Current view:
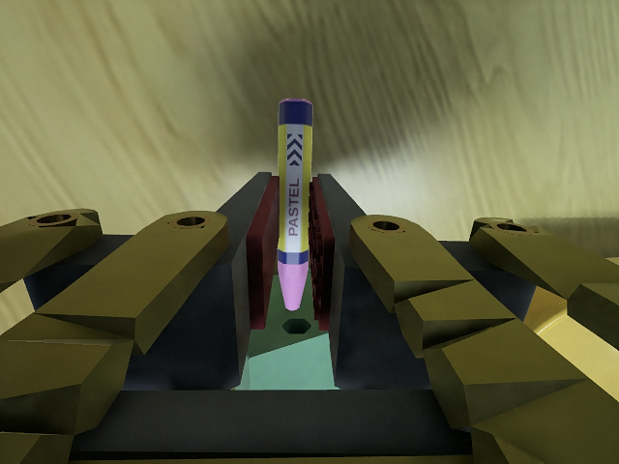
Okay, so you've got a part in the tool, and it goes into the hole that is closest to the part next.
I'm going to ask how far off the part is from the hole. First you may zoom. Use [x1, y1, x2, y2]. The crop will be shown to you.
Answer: [190, 170, 390, 370]
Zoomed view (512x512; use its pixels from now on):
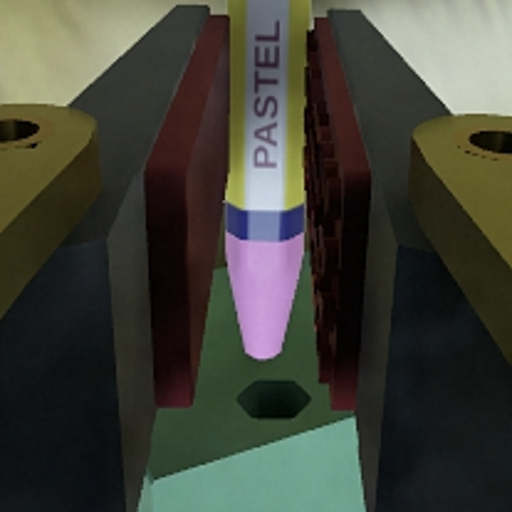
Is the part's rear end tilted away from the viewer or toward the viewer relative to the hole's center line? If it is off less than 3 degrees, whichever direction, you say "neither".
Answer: Away
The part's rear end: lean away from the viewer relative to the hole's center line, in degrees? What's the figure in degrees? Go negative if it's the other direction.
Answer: 4
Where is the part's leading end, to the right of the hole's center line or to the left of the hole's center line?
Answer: Left
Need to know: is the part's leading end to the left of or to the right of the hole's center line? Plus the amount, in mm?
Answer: 1.7 mm left
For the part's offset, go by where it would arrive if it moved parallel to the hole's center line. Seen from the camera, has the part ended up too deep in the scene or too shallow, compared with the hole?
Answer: Too shallow
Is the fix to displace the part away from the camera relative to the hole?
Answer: Yes
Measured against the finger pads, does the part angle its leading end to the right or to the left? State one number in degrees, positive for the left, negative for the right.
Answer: 0
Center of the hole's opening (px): (273, 398)
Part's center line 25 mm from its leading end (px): (265, 193)
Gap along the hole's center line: 12.4 mm
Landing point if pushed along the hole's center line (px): (262, 424)
